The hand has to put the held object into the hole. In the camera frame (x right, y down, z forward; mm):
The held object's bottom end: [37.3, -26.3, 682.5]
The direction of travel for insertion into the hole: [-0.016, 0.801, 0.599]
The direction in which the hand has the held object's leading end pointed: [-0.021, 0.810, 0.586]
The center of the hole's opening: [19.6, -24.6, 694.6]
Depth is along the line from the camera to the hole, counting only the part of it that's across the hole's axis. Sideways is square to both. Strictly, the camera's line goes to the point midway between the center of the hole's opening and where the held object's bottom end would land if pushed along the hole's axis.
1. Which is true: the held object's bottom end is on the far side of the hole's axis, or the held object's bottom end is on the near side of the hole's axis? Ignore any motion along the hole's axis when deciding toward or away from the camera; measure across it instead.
Near side
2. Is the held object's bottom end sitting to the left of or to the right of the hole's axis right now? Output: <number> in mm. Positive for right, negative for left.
18.0
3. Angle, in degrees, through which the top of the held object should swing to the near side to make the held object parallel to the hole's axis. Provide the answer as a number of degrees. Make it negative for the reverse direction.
1.0
